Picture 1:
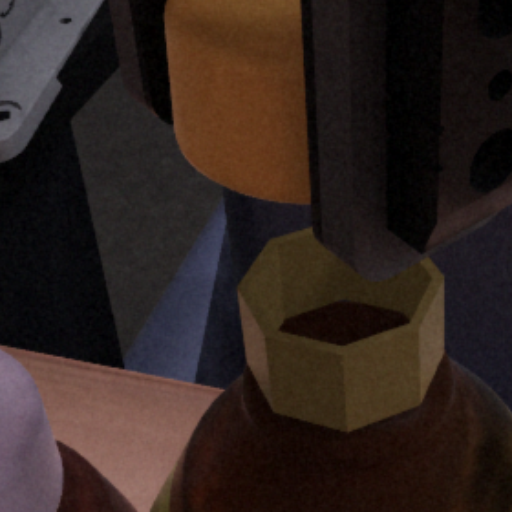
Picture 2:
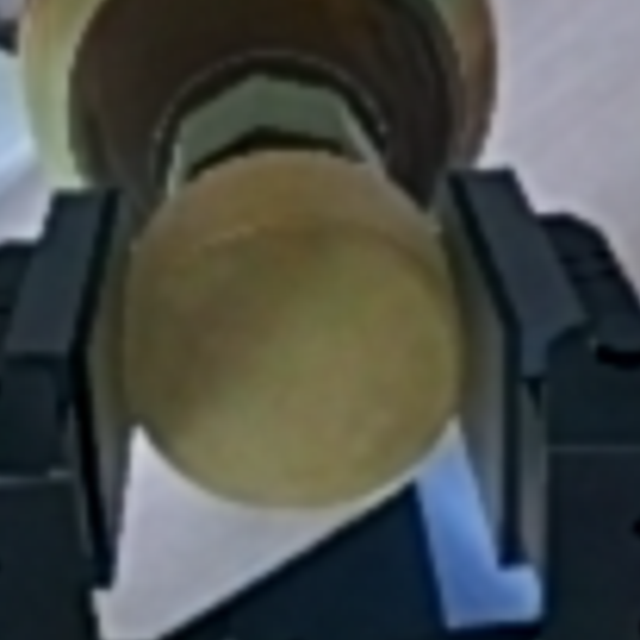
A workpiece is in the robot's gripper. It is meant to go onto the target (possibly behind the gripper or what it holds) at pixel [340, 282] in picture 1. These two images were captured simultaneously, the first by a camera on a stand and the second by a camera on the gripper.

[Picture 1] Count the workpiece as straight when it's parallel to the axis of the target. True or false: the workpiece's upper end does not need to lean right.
true
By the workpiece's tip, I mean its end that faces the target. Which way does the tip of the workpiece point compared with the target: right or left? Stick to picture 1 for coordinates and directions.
Left
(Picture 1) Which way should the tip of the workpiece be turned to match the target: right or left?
Right
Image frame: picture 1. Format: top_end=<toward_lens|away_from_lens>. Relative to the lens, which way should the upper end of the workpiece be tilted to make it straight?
top_end=toward_lens
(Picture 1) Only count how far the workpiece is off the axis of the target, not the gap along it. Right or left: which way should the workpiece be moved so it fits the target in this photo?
right
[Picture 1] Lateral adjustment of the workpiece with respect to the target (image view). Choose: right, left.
Right
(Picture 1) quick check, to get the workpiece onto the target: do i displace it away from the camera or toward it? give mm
away from the camera, 0.9 mm
